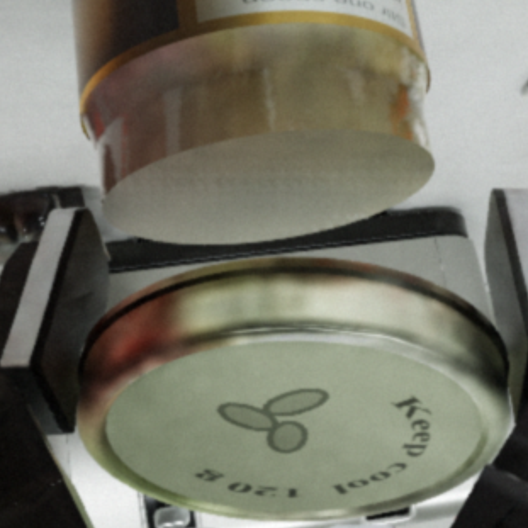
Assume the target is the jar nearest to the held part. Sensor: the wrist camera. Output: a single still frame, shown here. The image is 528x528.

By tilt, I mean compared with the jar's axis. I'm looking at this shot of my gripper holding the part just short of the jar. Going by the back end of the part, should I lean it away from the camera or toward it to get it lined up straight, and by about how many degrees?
Away from the camera, 24°

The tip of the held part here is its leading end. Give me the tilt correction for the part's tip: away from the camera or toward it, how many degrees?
Toward the camera, 24°

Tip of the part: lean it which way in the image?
Left

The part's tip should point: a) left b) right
a

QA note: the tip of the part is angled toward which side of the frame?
Right

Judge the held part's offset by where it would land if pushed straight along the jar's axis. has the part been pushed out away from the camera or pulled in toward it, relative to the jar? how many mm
pulled in toward the camera, 11.8 mm
